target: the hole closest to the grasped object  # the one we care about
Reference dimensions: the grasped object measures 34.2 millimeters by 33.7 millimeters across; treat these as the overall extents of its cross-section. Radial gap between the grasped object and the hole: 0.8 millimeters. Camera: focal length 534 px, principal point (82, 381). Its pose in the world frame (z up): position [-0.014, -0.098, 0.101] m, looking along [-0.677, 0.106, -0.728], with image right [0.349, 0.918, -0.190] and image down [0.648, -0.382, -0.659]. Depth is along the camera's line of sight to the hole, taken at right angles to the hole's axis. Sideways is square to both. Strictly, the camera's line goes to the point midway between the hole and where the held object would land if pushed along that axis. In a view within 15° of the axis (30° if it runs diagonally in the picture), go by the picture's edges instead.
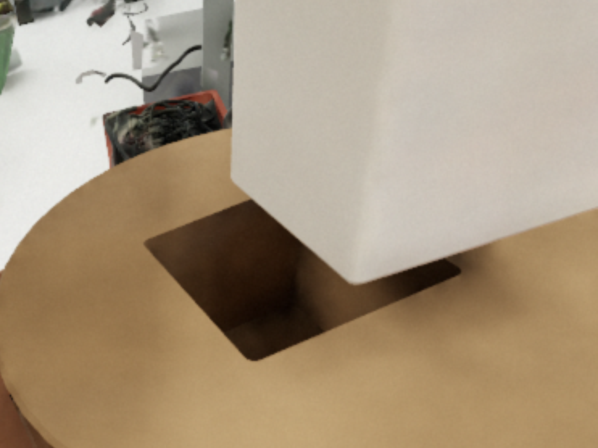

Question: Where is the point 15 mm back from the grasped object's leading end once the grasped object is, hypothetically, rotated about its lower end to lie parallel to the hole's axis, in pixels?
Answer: (425, 72)
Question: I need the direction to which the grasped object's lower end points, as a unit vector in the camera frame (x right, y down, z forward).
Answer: [0.22, 0.71, 0.67]
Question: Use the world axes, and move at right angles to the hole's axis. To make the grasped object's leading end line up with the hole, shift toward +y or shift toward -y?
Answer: -y
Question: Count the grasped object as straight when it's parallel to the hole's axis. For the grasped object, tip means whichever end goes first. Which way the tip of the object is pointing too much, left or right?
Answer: It points too much to the right.
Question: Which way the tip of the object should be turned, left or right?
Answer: It should be turned to the left.
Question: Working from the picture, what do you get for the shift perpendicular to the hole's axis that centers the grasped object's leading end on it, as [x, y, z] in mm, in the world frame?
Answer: [-9.4, -9.8, 0.0]
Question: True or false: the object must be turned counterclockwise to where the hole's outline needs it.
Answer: True
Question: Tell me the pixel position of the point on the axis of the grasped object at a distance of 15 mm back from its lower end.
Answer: (417, 70)
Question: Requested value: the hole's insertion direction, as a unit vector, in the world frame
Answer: [0.00, 0.00, -1.00]
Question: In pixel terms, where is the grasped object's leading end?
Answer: (395, 190)
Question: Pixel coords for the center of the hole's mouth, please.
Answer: (284, 255)
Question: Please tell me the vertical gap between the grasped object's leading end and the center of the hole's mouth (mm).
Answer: 12.0
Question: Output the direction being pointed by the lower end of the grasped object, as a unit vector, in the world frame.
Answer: [0.08, 0.00, -1.00]
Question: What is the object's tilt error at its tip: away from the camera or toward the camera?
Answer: The tip is off by 3.1° toward the camera.
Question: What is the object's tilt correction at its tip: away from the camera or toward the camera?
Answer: The tip needs 3.1° away from the camera.
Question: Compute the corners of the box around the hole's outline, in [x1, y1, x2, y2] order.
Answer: [140, 176, 466, 364]
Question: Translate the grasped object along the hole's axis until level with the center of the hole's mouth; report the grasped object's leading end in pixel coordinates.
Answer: (376, 262)
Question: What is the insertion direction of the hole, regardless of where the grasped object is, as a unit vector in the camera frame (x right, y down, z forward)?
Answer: [0.19, 0.66, 0.73]
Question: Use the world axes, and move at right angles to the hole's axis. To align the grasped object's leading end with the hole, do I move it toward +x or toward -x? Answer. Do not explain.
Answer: -x
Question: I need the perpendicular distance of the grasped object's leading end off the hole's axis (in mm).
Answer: 13.5
